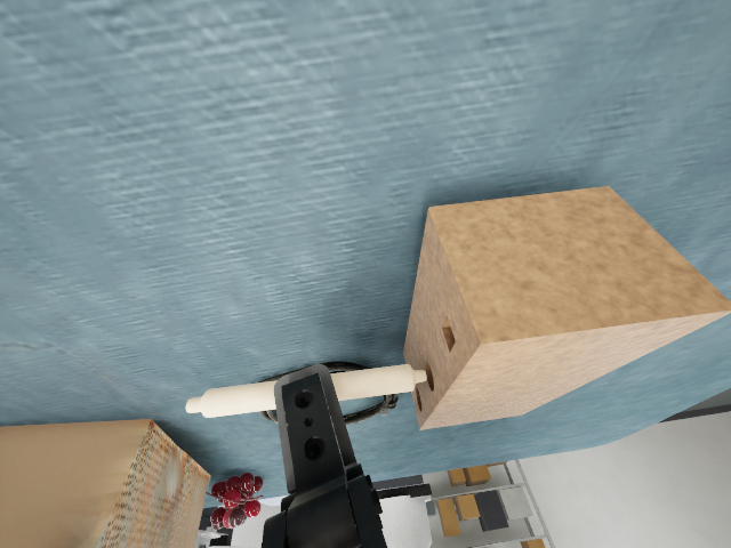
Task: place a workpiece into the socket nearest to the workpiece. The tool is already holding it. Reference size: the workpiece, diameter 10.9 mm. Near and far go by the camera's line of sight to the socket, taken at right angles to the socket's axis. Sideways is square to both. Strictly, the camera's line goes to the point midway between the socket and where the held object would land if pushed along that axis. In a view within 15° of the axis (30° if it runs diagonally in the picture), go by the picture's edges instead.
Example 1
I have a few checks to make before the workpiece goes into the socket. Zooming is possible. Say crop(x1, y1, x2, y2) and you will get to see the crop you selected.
crop(340, 290, 480, 430)
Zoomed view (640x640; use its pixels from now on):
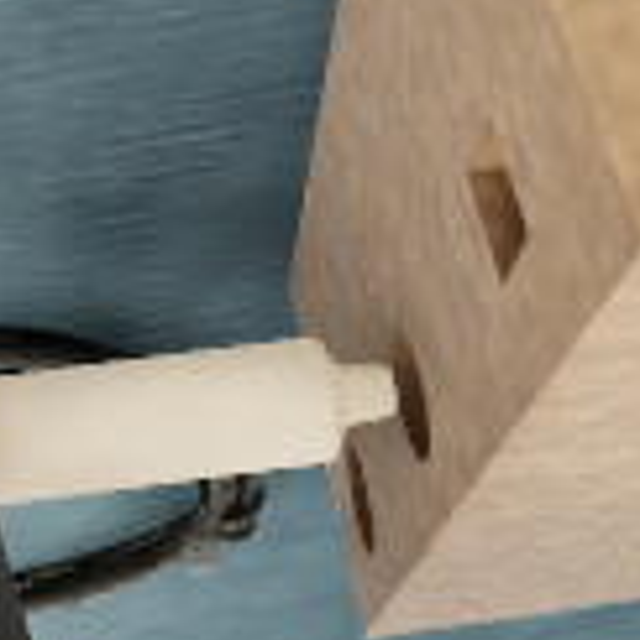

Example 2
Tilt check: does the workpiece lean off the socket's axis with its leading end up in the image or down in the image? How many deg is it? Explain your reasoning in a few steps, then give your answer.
Leading end at [392, 389]
30 mm back along its center line: [72, 430]
If it were straight, that would be at [72, 434]
The difference has a component of 4.1 px up in the image
At about 11.55 px/mm, that's 4.1 / 11.55 = 0.4 mm
Its tail end leans asin(0.4 / 30) = 1° that way, so its leading end points down in the image
Answer: down, 1 degree
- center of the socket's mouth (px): [409, 391]
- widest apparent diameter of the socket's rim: 143 px
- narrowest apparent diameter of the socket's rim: 27 px
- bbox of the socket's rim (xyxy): [390, 322, 429, 462]
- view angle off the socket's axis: 78 degrees
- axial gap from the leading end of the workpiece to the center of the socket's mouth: 1.8 mm
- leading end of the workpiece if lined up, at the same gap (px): [390, 393]
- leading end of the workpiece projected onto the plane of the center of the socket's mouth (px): [411, 386]
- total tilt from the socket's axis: 1 degree
